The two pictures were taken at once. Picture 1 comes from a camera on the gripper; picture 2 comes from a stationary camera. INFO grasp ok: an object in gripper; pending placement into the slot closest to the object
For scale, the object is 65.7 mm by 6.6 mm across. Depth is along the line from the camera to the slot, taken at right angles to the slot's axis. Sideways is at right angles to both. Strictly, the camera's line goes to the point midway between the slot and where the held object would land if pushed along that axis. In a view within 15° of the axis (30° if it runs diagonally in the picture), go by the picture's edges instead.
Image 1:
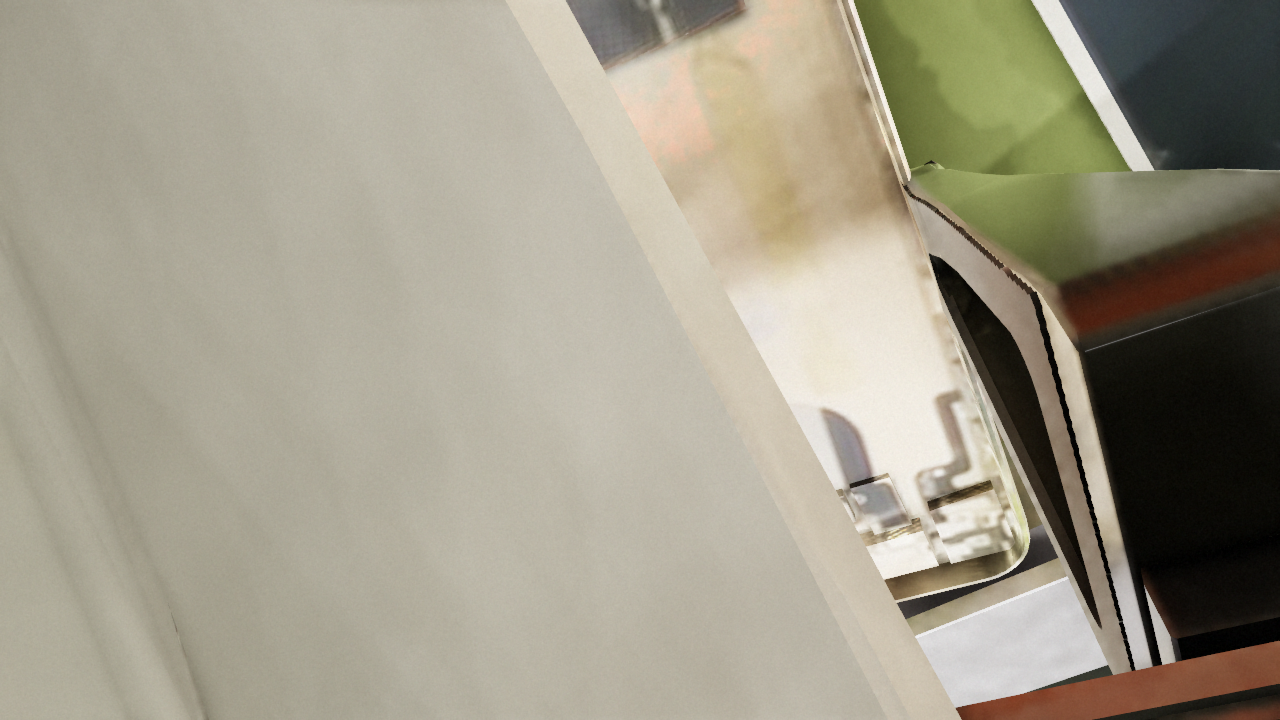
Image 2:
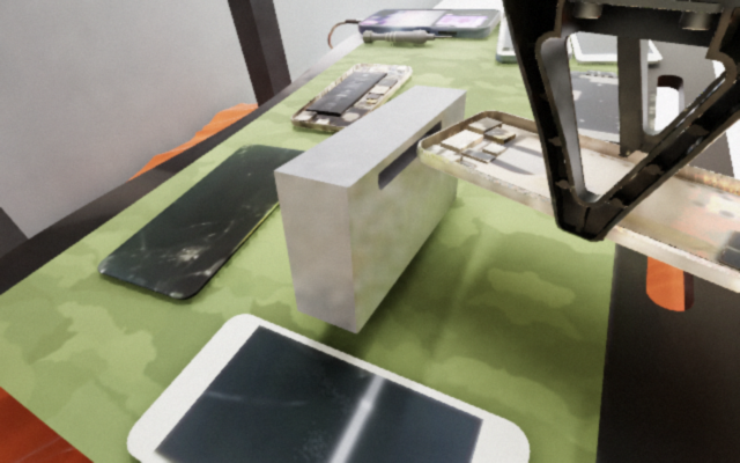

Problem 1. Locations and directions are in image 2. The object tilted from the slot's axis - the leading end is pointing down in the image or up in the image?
Up

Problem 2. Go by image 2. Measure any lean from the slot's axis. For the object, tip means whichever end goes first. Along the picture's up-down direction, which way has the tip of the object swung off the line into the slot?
Upward

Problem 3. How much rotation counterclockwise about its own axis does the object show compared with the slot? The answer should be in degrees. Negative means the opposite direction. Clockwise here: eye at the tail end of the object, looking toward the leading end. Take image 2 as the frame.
1

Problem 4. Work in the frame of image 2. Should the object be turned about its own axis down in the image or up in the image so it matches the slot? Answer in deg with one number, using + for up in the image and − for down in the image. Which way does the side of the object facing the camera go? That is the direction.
1

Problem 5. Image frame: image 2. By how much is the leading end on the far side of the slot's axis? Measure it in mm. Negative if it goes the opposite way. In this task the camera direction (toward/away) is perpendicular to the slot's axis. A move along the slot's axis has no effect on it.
25.3

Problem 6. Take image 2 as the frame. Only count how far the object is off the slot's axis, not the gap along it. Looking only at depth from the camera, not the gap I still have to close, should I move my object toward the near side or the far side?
Toward the near side.

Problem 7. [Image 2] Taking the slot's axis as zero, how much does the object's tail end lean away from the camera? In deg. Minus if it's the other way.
-12

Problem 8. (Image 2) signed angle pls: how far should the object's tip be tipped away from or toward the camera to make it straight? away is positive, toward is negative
-12°

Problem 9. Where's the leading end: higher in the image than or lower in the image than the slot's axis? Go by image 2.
Higher
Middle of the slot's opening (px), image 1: (1011, 556)
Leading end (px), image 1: (859, 600)
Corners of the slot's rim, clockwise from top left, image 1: (850, 606), (1192, 460), (1214, 494), (856, 639)
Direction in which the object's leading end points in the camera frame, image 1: [0.44, 0.75, 0.50]
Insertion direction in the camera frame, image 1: [0.66, 0.59, 0.46]
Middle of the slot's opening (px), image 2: (414, 151)
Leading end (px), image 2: (451, 130)
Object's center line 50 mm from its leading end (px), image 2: (556, 166)
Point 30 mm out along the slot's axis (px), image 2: (485, 163)
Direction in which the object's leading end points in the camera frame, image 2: [-0.73, -0.42, 0.54]
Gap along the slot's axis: 6.9 mm
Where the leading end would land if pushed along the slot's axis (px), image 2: (437, 128)
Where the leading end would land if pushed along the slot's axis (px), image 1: (878, 617)
